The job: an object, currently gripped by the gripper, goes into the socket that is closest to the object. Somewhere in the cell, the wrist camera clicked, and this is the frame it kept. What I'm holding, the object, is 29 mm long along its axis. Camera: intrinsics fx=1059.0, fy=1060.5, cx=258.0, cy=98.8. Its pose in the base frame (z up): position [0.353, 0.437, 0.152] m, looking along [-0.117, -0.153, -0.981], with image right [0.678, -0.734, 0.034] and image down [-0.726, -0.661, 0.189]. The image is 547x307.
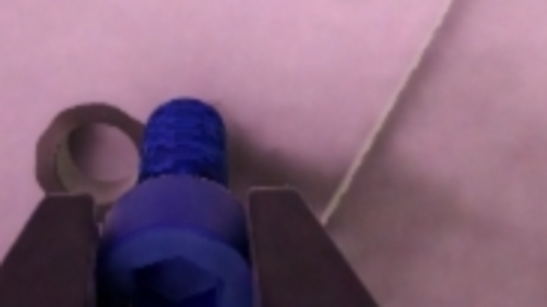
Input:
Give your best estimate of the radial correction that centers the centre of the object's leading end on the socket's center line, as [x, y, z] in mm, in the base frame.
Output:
[-9.0, 4.2, 0.0]
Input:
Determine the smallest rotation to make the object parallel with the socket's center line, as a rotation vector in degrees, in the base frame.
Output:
[-9, 10, 0]
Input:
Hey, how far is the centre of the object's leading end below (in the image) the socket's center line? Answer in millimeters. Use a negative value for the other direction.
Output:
-3.8
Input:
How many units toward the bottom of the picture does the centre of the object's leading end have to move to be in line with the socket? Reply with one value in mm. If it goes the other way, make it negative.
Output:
3.8
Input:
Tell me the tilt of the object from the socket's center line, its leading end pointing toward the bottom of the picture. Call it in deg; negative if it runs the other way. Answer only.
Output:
-13.6
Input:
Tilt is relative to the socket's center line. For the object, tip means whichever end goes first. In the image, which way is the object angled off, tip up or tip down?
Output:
Tip up
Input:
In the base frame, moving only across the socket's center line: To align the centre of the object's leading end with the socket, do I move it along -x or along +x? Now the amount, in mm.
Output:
9.0 mm -x
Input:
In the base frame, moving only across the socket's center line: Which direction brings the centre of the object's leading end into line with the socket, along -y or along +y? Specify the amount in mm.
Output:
4.2 mm +y
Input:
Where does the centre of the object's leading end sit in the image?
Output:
[185, 132]
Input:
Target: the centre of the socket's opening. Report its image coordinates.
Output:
[97, 164]
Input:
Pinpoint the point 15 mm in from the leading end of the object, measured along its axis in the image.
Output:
[178, 207]
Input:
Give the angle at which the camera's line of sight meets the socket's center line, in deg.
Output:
15.9
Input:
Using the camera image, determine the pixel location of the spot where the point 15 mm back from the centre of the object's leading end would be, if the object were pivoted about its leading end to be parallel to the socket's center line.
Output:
[179, 170]
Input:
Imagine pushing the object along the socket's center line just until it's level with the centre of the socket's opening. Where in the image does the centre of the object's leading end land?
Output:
[186, 128]
